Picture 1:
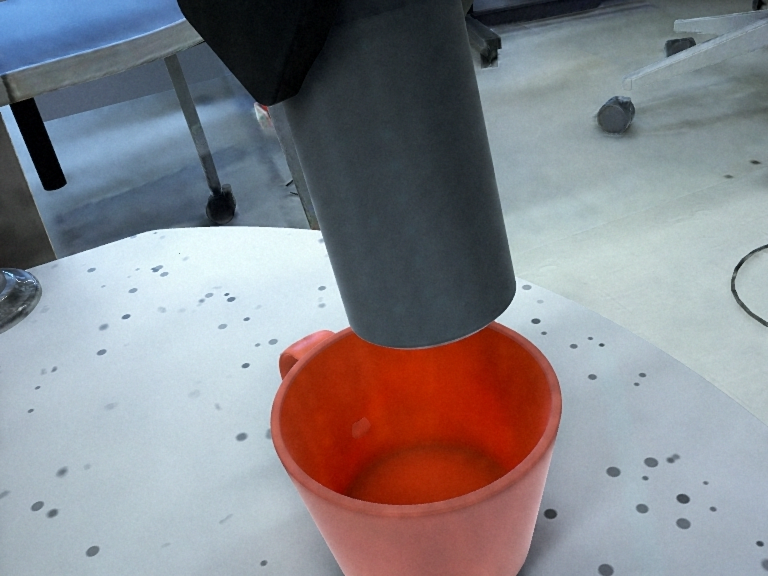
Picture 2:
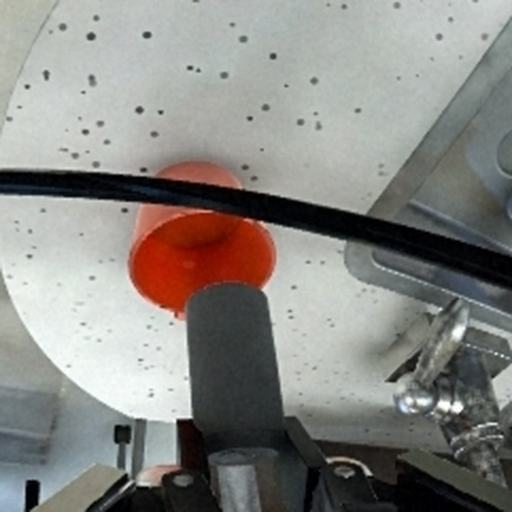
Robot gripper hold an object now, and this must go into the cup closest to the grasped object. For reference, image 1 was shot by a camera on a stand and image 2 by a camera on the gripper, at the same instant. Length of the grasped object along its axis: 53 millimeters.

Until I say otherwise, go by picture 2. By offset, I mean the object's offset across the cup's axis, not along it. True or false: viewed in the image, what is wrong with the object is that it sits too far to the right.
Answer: True
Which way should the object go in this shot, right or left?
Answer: It should go left.
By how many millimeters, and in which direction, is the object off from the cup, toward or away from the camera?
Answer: 12 mm toward the camera
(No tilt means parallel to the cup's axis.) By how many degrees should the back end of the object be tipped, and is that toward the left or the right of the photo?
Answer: 3°, toward the right.
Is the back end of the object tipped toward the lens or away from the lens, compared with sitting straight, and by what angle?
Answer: Away from the lens, 10°
